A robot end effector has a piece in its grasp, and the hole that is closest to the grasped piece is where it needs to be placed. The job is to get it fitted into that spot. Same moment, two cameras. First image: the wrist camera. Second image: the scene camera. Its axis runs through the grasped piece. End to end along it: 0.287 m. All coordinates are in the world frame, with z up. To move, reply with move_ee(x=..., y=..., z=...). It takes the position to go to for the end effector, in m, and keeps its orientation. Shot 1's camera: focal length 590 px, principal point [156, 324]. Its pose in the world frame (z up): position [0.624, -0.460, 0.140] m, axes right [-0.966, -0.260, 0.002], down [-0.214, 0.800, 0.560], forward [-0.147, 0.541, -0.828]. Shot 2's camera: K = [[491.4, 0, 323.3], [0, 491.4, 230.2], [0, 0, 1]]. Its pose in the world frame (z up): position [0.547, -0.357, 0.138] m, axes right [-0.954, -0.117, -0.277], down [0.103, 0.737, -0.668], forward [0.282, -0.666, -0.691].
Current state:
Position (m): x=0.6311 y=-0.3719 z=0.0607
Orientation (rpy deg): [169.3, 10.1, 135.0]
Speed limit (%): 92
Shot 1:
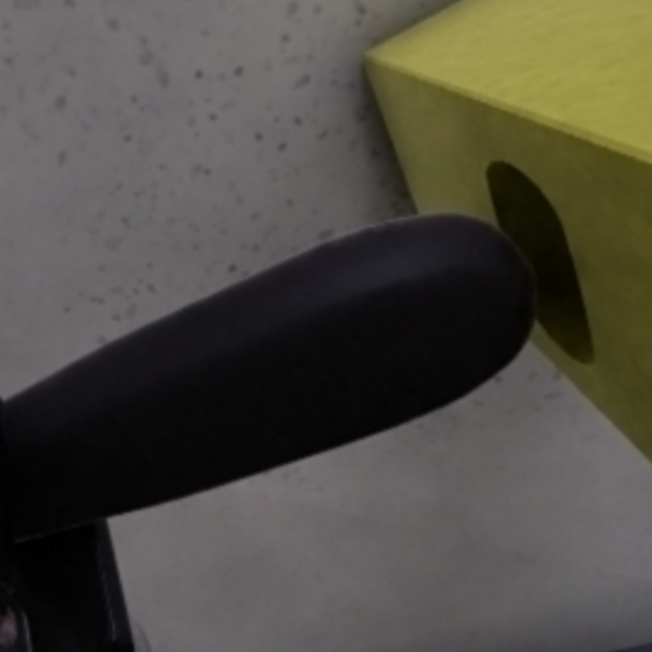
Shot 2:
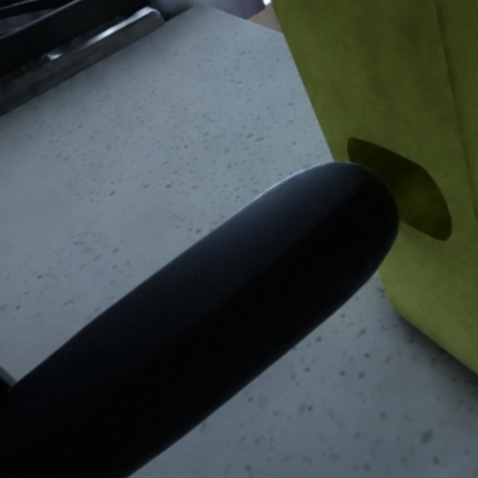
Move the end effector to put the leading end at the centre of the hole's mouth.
move_ee(x=0.6285, y=-0.3720, z=0.0588)
